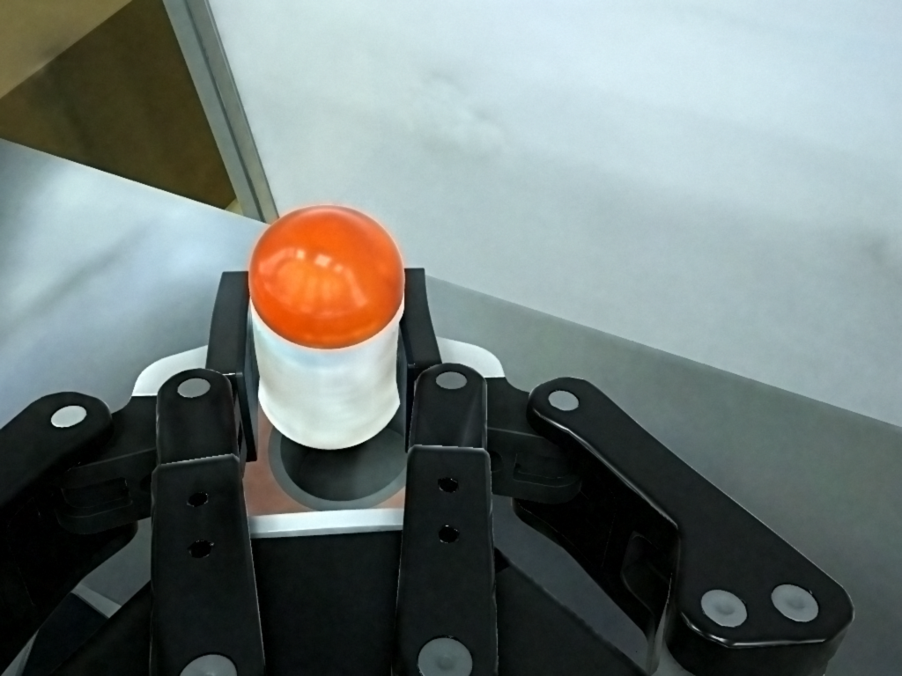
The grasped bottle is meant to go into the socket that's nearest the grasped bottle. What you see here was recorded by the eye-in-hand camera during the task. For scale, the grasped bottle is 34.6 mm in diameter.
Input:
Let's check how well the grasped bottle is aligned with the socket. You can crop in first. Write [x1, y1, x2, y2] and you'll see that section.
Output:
[0, 70, 540, 610]
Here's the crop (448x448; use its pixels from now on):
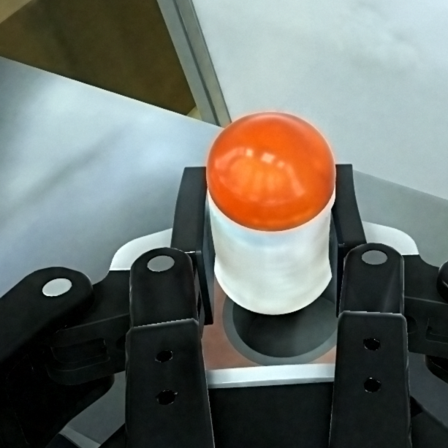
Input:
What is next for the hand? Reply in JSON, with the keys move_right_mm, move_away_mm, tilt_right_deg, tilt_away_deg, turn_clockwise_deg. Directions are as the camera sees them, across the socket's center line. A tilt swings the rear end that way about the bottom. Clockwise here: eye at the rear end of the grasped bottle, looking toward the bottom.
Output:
{"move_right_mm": -0.3, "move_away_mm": -1.9, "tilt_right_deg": -6, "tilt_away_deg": 11, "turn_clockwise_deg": 0}
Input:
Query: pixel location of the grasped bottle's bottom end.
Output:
(275, 260)
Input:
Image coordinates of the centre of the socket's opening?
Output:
(288, 306)
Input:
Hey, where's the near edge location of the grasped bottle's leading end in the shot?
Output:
(290, 314)
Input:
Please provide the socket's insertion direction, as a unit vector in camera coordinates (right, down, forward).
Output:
[0.05, 0.60, 0.80]
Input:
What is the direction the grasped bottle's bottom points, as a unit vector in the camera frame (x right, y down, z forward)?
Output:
[-0.11, 0.48, 0.87]
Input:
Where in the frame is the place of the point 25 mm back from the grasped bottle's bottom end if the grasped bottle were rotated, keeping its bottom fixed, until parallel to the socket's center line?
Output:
(258, 207)
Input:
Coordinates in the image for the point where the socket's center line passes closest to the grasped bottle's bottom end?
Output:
(275, 265)
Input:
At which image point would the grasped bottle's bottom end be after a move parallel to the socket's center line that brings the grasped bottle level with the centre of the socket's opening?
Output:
(287, 301)
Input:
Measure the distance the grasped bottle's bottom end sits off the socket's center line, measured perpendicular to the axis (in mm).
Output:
1.9
